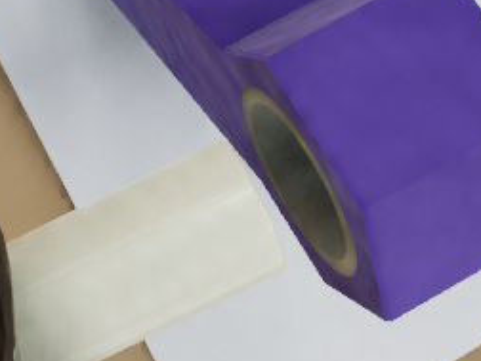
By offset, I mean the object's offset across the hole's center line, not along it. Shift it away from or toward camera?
Away

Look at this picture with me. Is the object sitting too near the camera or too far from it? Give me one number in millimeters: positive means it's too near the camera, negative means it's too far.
+14.2 mm

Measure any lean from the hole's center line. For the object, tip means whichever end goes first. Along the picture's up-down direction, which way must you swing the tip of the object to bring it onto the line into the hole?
Upward

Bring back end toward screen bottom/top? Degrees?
Toward screen bottom, 3°

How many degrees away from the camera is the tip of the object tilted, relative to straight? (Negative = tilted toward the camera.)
-4°

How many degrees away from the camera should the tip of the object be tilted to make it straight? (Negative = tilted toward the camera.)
4°
